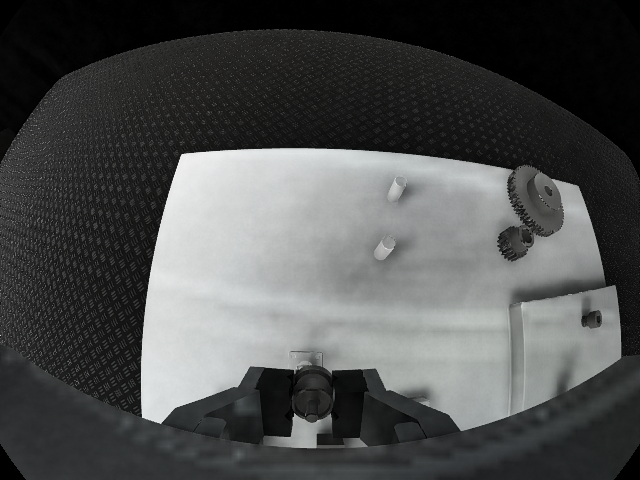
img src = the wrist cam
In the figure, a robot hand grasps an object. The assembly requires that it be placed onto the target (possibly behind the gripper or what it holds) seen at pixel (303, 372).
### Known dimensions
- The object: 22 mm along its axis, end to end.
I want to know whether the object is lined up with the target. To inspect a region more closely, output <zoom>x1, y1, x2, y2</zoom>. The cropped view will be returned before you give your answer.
<zoom>270, 340, 380, 450</zoom>
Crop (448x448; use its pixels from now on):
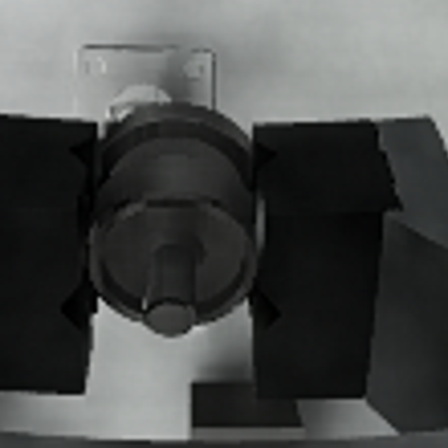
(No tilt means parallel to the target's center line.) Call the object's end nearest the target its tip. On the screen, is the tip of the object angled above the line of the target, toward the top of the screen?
Yes
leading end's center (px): [176, 171]
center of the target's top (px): [138, 132]
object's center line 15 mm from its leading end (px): [172, 264]
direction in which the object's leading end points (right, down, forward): [0.00, 0.02, 1.00]
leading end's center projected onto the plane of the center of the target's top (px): [178, 129]
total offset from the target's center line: 5 mm
